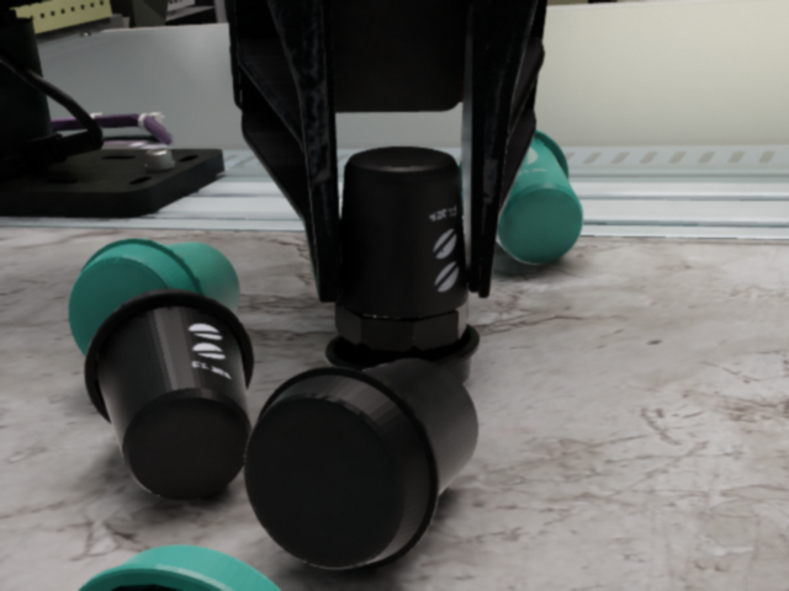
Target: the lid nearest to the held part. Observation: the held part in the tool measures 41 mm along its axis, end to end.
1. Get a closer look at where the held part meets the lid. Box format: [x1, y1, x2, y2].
[200, 80, 560, 440]
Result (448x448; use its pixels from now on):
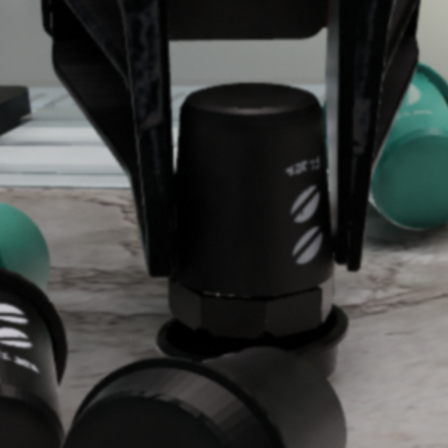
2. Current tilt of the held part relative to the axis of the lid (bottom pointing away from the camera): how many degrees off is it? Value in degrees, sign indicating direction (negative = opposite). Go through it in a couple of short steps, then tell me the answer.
If it were straight, the held part would be seen about 70° from end-on
It's seen about 69° from end-on
Its rear end leans 70 - 69 = 1° closer to the camera, so its bottom points farther from the camera
Final answer: 1
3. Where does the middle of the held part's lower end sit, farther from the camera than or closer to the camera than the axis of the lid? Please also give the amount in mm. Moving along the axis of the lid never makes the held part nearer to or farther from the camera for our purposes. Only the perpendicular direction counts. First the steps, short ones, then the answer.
Bottom at (252,309), lid at (251,325)
Gap along the axis ≈ 3.2 mm
Pushed straight in, it lands at (253,325)
Its miss has a component of 0.3 px farther from the camera
Scale that way ≈ 1.86 px/mm
Offset = 0.3 / 1.86 = 0.2 mm
Final answer: farther, 0.2 mm
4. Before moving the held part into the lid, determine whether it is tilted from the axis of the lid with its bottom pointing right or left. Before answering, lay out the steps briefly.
Bottom at (252,309)
30 mm back along its center line: (251,154)
If it were straight, that would be at (235,155)
The difference has a component of 15.7 px right
At about 5.51 px/mm, that's 15.7 / 5.51 = 2.8 mm
Its rear end leans asin(2.8 / 30) = 5° that way, so its bottom points left
Final answer: left
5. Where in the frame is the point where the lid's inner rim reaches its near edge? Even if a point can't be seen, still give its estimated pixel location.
(254,357)
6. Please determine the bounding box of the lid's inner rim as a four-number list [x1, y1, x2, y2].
[166, 296, 336, 358]
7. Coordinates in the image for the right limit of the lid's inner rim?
(337,316)
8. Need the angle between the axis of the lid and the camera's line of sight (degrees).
70 degrees
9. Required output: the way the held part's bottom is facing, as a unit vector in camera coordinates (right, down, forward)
[0.01, 0.94, 0.33]
